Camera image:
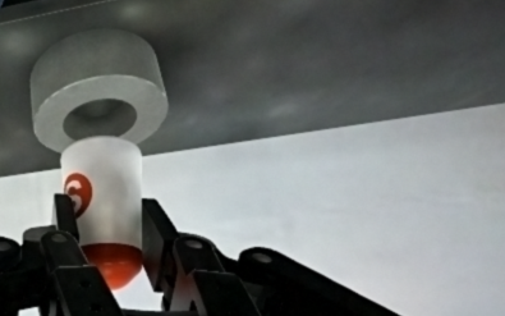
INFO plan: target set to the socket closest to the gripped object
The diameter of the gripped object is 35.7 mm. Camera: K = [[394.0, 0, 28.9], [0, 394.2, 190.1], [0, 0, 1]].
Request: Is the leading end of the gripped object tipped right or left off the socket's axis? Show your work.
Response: Leading end at (100, 155)
50 mm back along its center line: (105, 264)
If it were straight, that would be at (117, 263)
The difference has a component of 11.4 px left
At about 2.56 px/mm, that's 11.4 / 2.56 = 4.5 mm
Its rear end leans asin(4.5 / 50) = 5° that way, so its leading end points right
Answer: right

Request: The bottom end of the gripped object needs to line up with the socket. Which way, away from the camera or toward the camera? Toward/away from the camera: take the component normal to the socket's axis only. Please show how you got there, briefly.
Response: Leading end at (100, 155), socket at (99, 122)
Gap along the axis ≈ 23.7 mm
Pushed straight in, it lands at (93, 113)
Its miss has a component of 10.4 px toward the camera
Scale that way ≈ 1.2 px/mm
Offset = 10.4 / 1.2 = 8.7 mm
Answer: away

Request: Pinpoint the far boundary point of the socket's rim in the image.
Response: (102, 141)

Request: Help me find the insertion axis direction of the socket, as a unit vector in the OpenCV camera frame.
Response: [-0.05, -0.90, 0.44]

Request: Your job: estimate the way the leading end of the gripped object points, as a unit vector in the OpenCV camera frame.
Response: [0.03, -0.90, 0.43]
